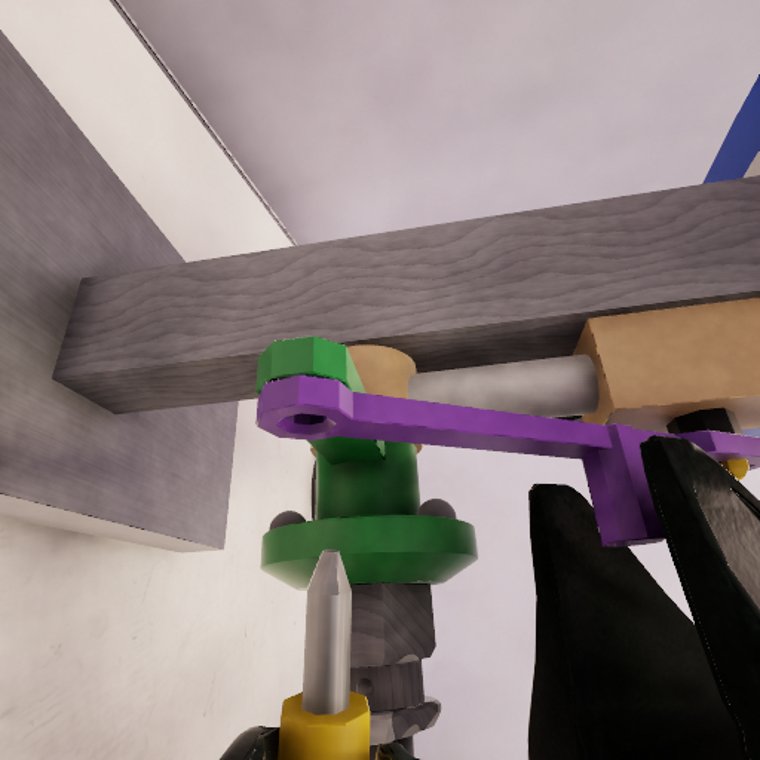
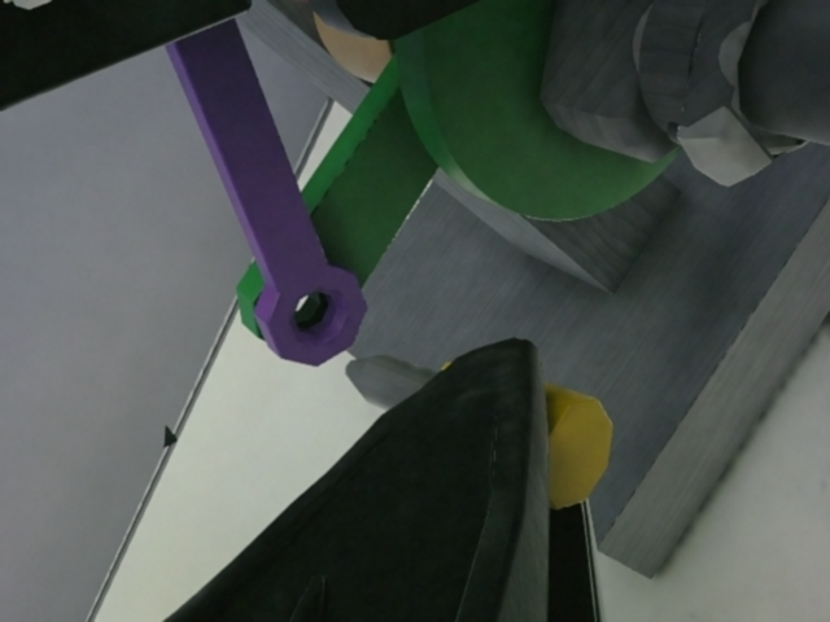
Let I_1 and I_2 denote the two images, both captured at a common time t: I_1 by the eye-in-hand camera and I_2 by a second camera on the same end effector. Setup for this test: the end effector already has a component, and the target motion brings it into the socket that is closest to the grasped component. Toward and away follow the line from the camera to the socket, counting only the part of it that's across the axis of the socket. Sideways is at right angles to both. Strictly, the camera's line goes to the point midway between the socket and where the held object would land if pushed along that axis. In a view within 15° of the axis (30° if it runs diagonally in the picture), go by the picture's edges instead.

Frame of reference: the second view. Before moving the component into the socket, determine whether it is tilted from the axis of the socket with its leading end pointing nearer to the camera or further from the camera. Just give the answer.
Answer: Nearer
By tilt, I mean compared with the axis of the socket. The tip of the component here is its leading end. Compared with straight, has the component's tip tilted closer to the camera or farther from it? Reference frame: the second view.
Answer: Closer to the camera.
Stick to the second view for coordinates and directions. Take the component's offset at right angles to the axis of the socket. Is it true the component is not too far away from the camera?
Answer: Yes
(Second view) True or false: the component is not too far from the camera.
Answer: True
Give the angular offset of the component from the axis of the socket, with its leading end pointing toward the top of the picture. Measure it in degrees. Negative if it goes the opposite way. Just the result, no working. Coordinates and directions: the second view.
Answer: -11
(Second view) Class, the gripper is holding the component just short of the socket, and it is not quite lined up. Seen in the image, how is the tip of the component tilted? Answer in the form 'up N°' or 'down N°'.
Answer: down 11°
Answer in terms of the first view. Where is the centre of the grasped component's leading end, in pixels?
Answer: (330, 550)
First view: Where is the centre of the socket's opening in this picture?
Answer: (306, 424)
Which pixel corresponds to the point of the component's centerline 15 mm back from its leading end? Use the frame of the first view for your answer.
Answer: (327, 652)
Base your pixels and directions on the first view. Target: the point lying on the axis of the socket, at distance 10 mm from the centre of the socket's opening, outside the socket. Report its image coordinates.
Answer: (304, 475)
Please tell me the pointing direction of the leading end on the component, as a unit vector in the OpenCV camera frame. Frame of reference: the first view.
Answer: [0.01, -0.97, 0.25]
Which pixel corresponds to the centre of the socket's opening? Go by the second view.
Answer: (318, 316)
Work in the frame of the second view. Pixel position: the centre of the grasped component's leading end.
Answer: (351, 368)
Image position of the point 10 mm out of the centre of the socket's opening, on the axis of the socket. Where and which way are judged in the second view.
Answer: (346, 336)
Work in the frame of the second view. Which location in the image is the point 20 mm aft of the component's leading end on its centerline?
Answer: (444, 403)
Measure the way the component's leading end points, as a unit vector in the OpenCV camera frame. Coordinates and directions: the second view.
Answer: [-0.67, -0.20, 0.72]
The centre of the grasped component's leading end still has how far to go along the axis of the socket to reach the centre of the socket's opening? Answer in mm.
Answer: 23.5 mm
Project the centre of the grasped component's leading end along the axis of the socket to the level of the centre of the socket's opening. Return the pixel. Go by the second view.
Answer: (284, 316)
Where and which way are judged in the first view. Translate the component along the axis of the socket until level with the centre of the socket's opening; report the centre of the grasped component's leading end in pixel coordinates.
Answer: (331, 415)
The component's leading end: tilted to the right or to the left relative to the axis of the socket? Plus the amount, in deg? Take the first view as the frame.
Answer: 1 degree right
